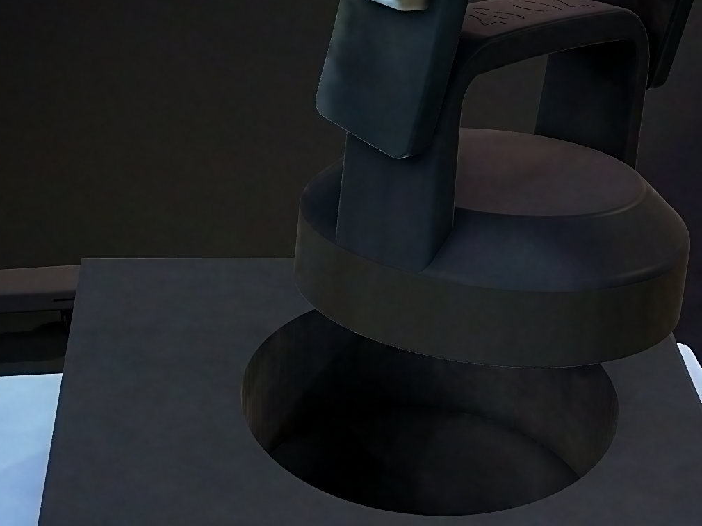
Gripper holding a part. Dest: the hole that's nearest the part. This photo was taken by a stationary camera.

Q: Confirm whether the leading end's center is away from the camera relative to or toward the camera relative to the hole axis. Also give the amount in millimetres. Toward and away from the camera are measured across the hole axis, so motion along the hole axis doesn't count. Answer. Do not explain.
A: 6.7 mm toward

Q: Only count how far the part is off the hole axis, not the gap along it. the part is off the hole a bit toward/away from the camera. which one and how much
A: toward, 6.7 mm

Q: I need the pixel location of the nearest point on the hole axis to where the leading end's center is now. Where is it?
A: (438, 266)

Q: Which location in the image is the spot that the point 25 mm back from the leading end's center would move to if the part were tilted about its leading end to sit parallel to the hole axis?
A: (495, 176)

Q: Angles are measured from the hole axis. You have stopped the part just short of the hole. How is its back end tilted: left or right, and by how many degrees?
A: Right, 1.6°

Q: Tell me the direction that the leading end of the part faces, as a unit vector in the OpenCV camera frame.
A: [-0.08, 0.93, 0.35]

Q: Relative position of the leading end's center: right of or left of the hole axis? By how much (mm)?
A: 9.7 mm right

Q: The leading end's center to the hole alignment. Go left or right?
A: Left

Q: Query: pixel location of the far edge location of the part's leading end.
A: (486, 225)

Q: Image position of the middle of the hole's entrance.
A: (429, 392)

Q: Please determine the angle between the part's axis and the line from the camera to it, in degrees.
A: 68.9

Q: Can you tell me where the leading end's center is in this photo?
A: (485, 288)

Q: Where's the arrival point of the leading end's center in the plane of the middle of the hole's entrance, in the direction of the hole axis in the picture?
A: (473, 415)

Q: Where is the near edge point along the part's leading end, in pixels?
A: (483, 366)

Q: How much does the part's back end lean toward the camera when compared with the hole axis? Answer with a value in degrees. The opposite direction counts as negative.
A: -10.9

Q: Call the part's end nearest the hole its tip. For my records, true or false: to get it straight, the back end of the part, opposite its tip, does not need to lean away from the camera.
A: True

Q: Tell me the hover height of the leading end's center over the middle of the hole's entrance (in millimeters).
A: 31.3
